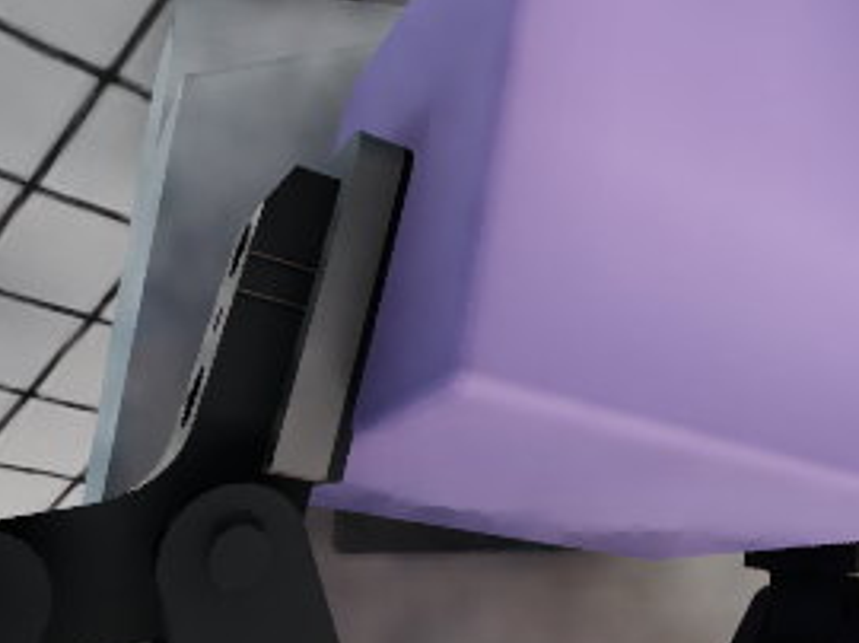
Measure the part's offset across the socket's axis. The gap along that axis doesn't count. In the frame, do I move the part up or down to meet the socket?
down

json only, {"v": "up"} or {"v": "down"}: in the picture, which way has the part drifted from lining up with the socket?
{"v": "up"}

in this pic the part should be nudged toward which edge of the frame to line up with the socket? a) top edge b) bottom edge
b

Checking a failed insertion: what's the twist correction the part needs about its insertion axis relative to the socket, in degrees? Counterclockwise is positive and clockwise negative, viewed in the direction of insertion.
8°

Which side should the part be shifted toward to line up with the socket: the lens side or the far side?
the far side

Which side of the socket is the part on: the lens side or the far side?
the lens side
